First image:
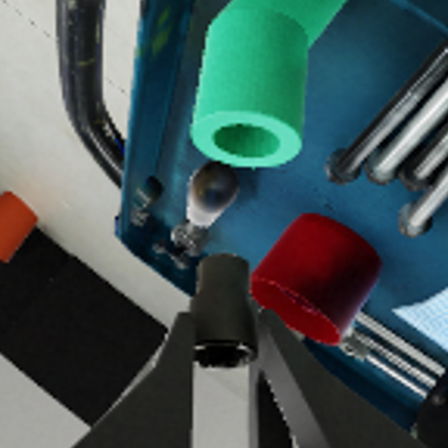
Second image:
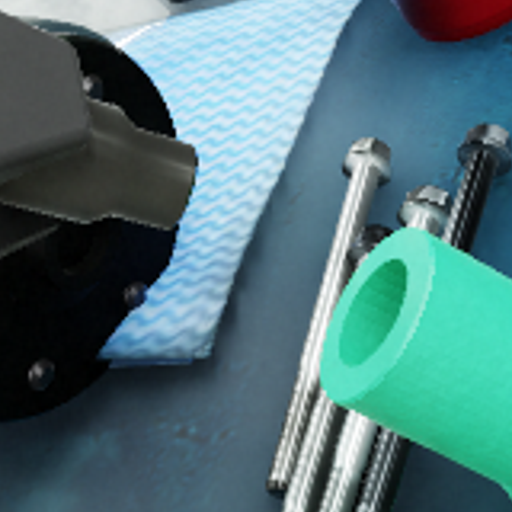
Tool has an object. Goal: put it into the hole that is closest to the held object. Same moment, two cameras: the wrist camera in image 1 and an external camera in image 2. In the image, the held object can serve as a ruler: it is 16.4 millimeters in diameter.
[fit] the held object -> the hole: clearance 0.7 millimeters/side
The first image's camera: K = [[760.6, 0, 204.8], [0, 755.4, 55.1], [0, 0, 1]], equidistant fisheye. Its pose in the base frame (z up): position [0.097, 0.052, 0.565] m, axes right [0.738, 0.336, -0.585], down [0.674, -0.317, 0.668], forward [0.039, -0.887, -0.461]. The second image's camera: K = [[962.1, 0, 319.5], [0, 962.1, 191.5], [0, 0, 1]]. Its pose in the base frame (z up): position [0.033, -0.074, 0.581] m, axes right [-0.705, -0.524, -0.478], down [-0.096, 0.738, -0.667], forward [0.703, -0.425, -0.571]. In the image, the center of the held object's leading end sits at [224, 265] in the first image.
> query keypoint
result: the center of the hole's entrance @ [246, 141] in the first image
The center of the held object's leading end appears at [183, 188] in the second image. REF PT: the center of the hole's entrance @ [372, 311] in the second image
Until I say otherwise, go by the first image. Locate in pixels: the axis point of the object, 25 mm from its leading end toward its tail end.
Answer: [221, 356]
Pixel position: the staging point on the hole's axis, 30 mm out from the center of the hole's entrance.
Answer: [233, 247]
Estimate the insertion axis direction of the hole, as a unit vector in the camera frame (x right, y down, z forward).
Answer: [0.13, -0.80, 0.58]
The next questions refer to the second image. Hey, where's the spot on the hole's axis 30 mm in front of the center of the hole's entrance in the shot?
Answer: [198, 220]
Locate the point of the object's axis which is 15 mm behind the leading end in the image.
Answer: [78, 158]
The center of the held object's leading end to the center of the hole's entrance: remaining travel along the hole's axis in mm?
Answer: 34.0 mm
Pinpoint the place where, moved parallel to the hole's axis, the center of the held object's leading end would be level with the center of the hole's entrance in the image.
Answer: [380, 293]
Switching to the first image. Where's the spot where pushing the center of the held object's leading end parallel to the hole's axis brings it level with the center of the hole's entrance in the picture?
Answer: [239, 145]
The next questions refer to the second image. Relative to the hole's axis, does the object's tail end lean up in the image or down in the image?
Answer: down
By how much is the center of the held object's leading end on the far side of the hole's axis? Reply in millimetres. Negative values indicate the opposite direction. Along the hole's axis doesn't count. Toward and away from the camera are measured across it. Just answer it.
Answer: 0.5
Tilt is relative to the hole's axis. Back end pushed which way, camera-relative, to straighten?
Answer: Away from the camera.
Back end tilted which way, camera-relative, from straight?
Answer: Toward the camera.
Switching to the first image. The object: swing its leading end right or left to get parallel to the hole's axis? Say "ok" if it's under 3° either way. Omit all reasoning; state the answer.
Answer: right
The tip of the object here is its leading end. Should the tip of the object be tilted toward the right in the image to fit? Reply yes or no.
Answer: yes
